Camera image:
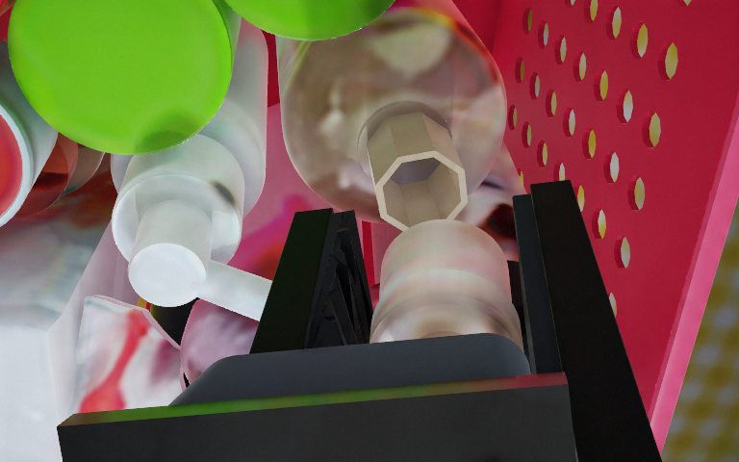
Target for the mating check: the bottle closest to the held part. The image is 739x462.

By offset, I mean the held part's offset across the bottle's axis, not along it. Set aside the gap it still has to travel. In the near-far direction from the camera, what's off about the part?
It's too far from the camera.

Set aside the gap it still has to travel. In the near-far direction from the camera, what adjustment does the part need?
Move it nearer the camera.

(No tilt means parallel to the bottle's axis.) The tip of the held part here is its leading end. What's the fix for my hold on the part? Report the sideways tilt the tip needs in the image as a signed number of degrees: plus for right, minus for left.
-10°
